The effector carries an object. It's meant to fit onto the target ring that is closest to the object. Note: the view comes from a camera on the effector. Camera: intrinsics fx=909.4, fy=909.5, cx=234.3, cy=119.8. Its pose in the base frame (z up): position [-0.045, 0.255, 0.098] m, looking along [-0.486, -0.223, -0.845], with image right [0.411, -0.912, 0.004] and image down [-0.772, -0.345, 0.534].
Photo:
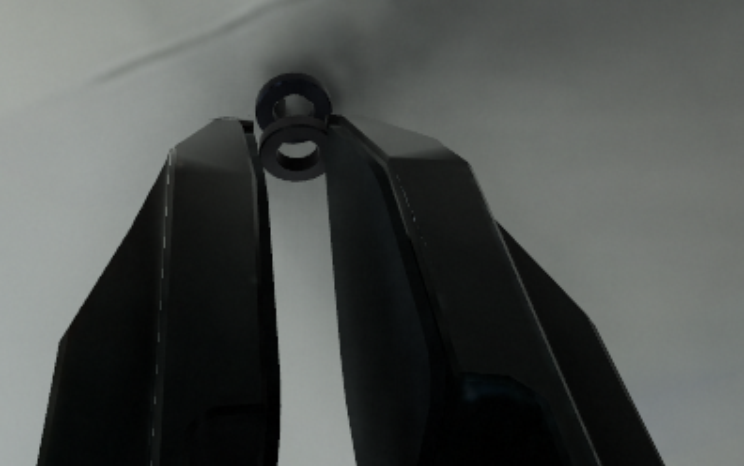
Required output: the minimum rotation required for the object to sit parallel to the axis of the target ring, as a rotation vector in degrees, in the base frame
[-4, 8, 0]

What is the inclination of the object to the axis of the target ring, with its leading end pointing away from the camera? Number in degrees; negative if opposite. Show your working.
Leading end at (297, 143)
10 mm back along its center line: (302, 202)
If it were straight, that would be at (302, 192)
The difference has a component of 10.8 px away from the camera
At about 7.09 px/mm, that's 10.8 / 7.09 = 1.5 mm
Its back end leans asin(1.5 / 10) = 9° that way, so its leading end points toward the camera
=> -9

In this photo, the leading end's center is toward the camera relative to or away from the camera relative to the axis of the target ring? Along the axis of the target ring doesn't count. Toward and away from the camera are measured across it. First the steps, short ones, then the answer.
Leading end at (297, 143), target ring at (293, 113)
Gap along the axis ≈ 3.5 mm
Pushed straight on, it lands at (295, 127)
Its miss has a component of 14.1 px away from the camera
Scale that way ≈ 6.8 px/mm
Offset = 14.1 / 6.8 = 2.1 mm
=> Away

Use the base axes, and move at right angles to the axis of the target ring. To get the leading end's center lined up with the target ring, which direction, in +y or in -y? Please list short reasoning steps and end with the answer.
Move right ≈ 0.0 mm, along [0.52, -0.85, 0.00]
Move away from the camera ≈ -2.1 mm, along [-0.85, -0.52, 0.00]
y: 0.0 × -0.85 + -2.1 × -0.52 = 1.1 mm
=> +y

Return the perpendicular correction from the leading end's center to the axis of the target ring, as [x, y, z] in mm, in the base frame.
[1.8, 1.1, 0.0]

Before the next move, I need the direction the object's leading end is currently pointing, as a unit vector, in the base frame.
[0.14, 0.07, -0.99]
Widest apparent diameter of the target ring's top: 77 px
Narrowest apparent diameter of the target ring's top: 65 px
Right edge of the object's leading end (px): (336, 139)
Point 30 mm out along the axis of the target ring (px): (312, 279)
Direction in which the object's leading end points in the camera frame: [-0.01, -0.66, 0.75]
